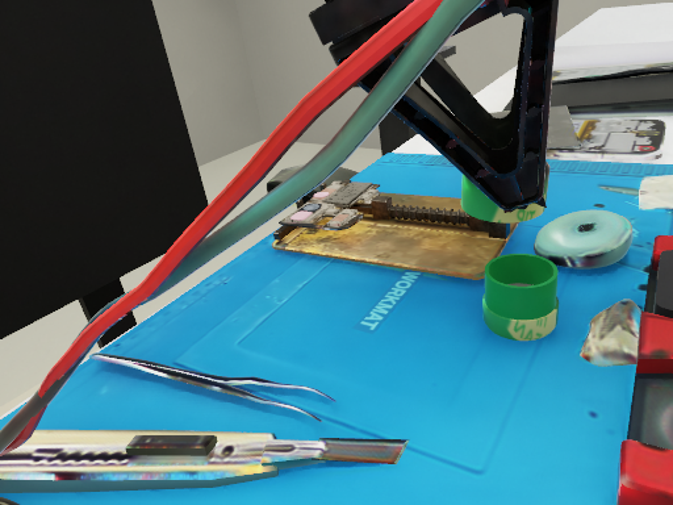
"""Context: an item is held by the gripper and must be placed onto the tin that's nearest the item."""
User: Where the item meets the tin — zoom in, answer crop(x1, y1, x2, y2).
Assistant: crop(430, 150, 600, 320)
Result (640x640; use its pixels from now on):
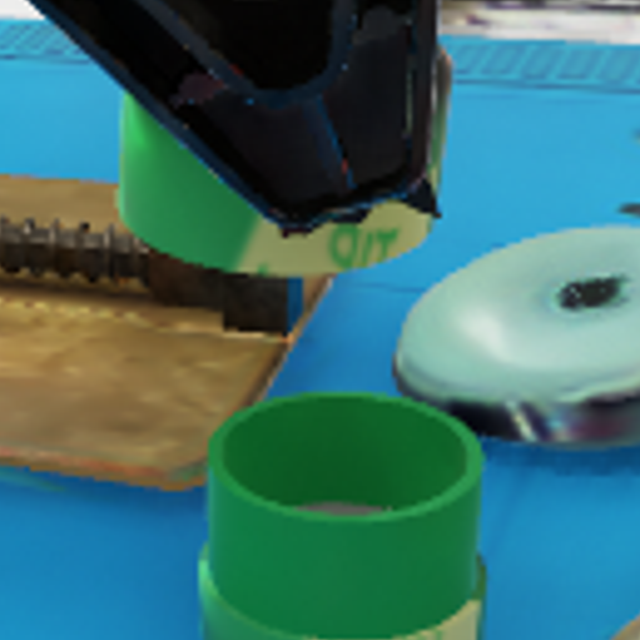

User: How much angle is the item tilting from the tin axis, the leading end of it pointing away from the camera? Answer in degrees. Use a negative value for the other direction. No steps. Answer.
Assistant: 2

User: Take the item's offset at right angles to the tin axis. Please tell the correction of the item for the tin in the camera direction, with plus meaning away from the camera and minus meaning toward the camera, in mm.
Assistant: -6.0 mm

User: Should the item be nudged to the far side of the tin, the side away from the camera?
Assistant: No

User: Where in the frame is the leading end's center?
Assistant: (273, 206)

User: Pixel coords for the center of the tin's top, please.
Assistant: (342, 452)

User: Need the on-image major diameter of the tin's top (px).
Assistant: 279

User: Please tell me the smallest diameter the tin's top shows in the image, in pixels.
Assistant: 132

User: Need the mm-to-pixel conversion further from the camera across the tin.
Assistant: 5.0

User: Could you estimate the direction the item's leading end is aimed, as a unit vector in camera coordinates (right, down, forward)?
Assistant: [0.09, 0.86, 0.50]

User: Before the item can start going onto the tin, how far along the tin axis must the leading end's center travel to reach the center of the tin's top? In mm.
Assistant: 24.3 mm

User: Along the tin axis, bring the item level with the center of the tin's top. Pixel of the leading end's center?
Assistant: (273, 422)
